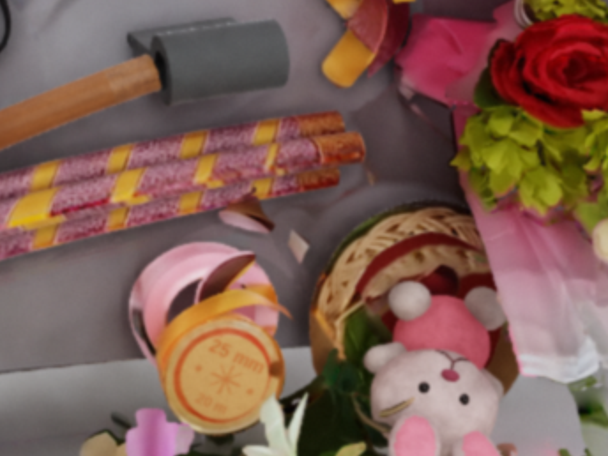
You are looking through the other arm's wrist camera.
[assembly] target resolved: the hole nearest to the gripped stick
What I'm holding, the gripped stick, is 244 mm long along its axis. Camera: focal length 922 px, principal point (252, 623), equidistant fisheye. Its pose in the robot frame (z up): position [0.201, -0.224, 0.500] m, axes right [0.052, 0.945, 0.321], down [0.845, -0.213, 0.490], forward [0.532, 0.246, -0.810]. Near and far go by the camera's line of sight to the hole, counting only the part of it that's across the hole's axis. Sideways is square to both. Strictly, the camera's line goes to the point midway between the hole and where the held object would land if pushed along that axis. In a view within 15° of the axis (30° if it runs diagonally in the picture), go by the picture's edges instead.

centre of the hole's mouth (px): (160, 70)
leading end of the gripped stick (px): (154, 71)
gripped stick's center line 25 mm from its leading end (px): (103, 89)
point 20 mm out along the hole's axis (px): (118, 78)
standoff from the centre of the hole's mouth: 0.0042 m
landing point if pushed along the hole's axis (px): (163, 69)
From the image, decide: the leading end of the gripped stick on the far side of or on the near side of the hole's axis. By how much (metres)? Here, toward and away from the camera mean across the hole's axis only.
Can't tell exactly from this view: probably between 0.0100 m to the near side and 0.0050 m to the far side. I'd look again from closer, or from another side.
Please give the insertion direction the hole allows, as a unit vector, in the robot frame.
[-0.10, 0.99, 0.00]
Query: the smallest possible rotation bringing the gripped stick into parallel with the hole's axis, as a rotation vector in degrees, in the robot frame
[-2, 0, -9]
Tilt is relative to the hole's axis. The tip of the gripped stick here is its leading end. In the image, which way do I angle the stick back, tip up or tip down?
Tip down
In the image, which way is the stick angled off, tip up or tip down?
Tip up
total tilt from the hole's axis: 9.3°
